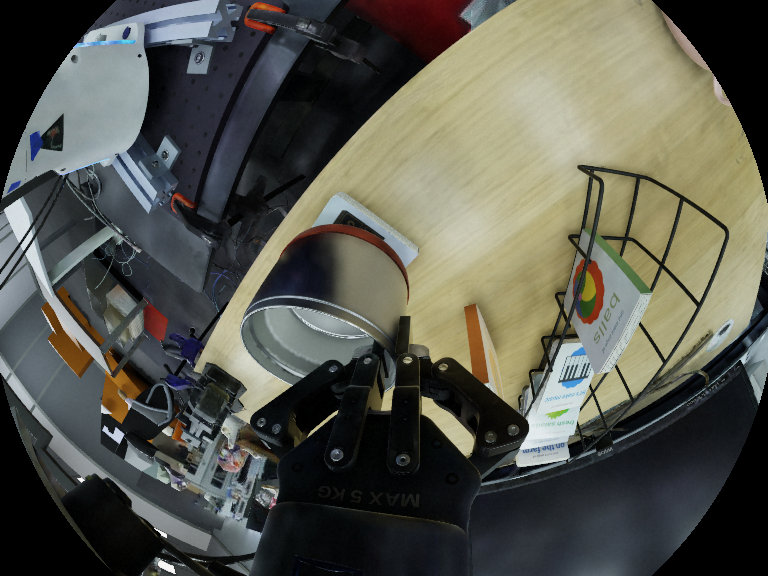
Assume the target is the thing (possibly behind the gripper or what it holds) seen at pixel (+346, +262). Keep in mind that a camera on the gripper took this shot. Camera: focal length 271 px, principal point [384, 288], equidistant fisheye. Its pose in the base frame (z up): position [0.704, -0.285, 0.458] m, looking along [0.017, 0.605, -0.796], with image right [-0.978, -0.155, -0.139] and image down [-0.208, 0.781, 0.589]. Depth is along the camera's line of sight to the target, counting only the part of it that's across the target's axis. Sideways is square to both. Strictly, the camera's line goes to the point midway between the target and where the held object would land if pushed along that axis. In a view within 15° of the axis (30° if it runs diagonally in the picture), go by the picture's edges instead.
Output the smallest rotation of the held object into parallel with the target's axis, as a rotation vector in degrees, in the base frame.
[6, 1, 0]
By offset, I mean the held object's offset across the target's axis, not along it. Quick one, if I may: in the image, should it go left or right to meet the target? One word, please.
left
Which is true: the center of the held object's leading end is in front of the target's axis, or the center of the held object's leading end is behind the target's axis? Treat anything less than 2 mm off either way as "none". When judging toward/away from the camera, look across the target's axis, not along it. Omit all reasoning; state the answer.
Behind
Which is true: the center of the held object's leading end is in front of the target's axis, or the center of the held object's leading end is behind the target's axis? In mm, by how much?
4.2 mm behind
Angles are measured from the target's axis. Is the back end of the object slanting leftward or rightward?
It slants rightward.
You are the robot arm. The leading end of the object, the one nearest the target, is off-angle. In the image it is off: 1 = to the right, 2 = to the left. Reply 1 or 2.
2
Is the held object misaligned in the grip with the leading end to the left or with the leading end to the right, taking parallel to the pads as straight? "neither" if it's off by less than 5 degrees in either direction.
neither
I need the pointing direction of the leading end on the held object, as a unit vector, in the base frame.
[0.03, -0.11, -0.99]
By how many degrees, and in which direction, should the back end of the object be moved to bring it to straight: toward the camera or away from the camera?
6°, toward the camera
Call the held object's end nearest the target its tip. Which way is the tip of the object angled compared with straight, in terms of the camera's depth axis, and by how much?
Toward the camera, 6°
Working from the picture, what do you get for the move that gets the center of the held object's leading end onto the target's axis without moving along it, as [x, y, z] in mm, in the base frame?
[3.1, -5.3, 0.0]
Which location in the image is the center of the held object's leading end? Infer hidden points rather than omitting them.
[343, 279]
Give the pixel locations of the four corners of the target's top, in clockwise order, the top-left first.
[334, 191], [419, 254], [356, 316], [285, 269]
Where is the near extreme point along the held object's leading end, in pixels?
[368, 230]
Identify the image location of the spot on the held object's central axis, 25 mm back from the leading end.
[336, 299]
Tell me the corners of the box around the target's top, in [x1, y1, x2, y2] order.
[285, 191, 419, 316]
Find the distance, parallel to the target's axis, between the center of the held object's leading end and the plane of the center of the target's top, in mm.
19.5 mm
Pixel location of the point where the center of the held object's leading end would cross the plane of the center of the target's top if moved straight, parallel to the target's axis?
[349, 267]
